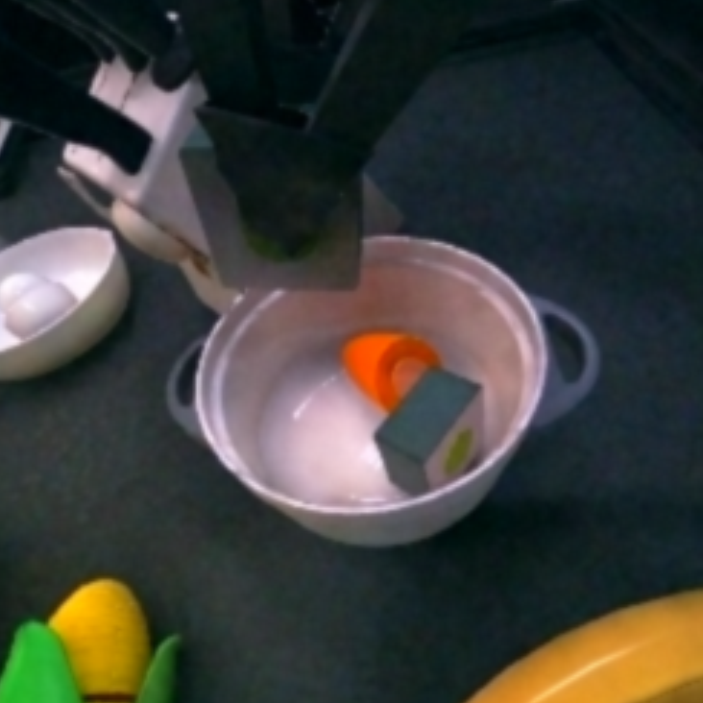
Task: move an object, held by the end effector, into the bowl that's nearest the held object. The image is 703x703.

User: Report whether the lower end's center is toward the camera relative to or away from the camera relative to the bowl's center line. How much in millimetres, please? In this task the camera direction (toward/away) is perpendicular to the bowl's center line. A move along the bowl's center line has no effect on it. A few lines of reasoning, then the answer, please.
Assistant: Lower end at (295, 265), bowl at (358, 344)
Gap along the axis ≈ 35.4 mm
Pushed straight in, it lands at (322, 347)
Its miss has a component of 6.9 px away from the camera
Scale that way ≈ 2.18 px/mm
Offset = 6.9 / 2.18 = 3.2 mm
Final answer: away, 3.2 mm

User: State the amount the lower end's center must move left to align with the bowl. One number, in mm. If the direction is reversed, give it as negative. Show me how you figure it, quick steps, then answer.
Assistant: Lower end at (295, 265), bowl at (358, 344)
Gap along the axis ≈ 35.4 mm
Pushed straight in, it lands at (322, 347)
Its miss has a component of 35.9 px left
Scale that way ≈ 2.93 px/mm
Offset = 35.9 / 2.93 = 12.3 mm
Final answer: -12.3

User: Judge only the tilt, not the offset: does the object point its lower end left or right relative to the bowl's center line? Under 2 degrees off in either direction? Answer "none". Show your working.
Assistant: Lower end at (295, 265)
10 mm back along its center line: (290, 234)
If it were straight, that would be at (285, 235)
The difference has a component of 5.3 px right
At about 3.83 px/mm, that's 5.3 / 3.83 = 1.4 mm
Its top leans asin(1.4 / 10) = 8° that way, so its lower end points left
Final answer: left

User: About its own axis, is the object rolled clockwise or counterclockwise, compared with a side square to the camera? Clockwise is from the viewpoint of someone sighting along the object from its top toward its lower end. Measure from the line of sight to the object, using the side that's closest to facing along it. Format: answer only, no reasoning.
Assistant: clockwise
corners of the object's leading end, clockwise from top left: (239, 242), (362, 244), (358, 292), (222, 289)
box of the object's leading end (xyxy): [222, 242, 362, 292]
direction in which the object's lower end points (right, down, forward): [0.05, 0.61, 0.79]
